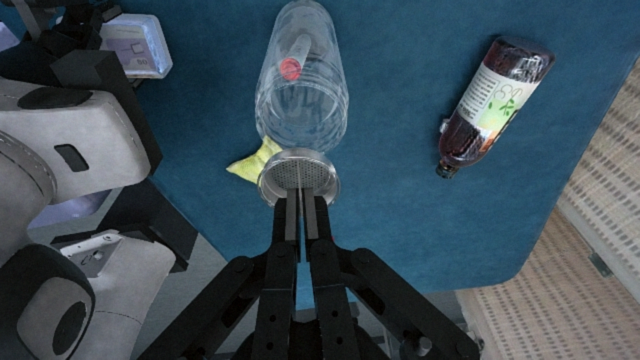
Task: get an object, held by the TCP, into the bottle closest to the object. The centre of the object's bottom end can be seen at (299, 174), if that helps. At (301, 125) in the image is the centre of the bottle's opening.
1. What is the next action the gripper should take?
Shift the object 22.5 mm toward the viewer. Then slide it straight in.
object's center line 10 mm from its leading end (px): (299, 185)
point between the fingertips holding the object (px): (301, 206)
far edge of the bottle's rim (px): (300, 157)
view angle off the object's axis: 42.5 deg
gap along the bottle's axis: 22.7 mm
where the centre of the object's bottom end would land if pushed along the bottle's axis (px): (300, 152)
